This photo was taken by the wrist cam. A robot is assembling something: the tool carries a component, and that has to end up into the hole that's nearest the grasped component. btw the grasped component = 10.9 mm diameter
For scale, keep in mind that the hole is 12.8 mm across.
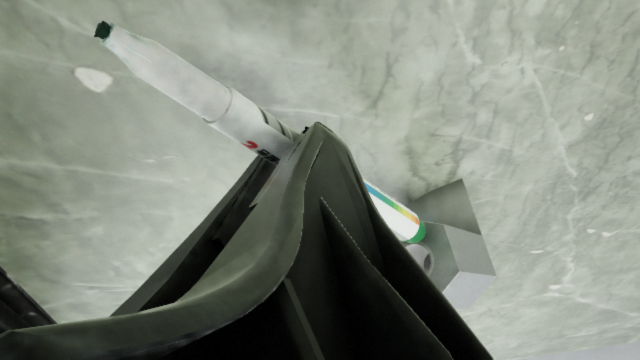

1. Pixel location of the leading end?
(415, 231)
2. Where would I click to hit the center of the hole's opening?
(414, 261)
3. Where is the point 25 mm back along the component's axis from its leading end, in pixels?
(380, 209)
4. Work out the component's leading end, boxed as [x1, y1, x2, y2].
[404, 220, 426, 243]
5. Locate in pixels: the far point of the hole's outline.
(398, 258)
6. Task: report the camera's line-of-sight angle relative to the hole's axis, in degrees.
25.0
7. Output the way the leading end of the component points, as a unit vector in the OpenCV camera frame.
[0.58, 0.36, 0.73]
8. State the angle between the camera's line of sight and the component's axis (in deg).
31.9
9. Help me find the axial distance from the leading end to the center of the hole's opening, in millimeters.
2.3
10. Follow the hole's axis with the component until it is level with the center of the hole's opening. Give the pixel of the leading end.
(417, 232)
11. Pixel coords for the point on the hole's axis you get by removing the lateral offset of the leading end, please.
(411, 261)
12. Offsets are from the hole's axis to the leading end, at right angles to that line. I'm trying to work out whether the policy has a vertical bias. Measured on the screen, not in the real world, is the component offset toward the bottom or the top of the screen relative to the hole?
Top
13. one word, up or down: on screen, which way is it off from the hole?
up
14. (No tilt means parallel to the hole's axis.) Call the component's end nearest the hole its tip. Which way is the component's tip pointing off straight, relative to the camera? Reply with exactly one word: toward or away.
toward
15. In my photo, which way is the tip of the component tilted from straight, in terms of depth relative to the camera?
Toward the camera
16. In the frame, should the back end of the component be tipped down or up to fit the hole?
down
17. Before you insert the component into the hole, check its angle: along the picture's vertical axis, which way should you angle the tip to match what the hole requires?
Up
